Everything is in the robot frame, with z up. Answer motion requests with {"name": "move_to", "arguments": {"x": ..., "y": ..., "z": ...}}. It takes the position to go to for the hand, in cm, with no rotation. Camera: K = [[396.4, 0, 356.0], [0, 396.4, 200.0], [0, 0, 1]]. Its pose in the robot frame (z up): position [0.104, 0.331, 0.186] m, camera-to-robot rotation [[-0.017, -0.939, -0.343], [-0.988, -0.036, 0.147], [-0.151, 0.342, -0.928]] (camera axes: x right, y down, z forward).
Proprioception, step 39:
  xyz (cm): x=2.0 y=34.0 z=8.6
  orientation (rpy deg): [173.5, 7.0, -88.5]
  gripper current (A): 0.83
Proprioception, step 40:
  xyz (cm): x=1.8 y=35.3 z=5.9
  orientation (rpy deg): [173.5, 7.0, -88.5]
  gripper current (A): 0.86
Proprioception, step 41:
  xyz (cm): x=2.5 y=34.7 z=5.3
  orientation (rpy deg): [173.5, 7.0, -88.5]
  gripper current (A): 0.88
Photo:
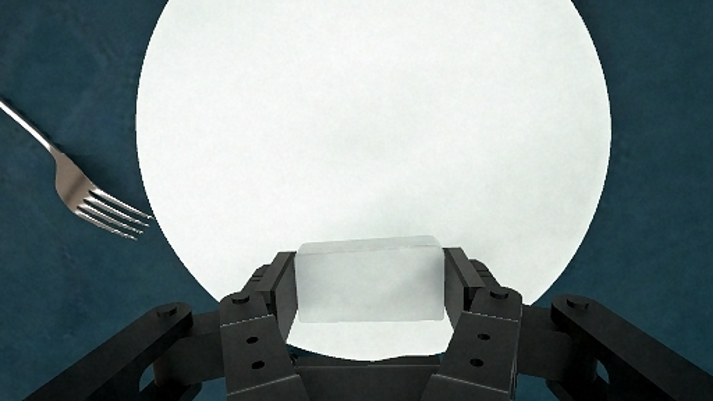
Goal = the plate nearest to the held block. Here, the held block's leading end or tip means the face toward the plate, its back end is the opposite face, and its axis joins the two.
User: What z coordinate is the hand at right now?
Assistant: 5.3 cm

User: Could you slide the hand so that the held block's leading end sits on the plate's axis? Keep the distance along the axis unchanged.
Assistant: {"name": "move_to", "arguments": {"x": 5.8, "y": 35.8, "z": 5.3}}

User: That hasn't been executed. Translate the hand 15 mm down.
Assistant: {"name": "move_to", "arguments": {"x": 2.5, "y": 34.7, "z": 3.8}}

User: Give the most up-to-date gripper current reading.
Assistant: 0.88 A
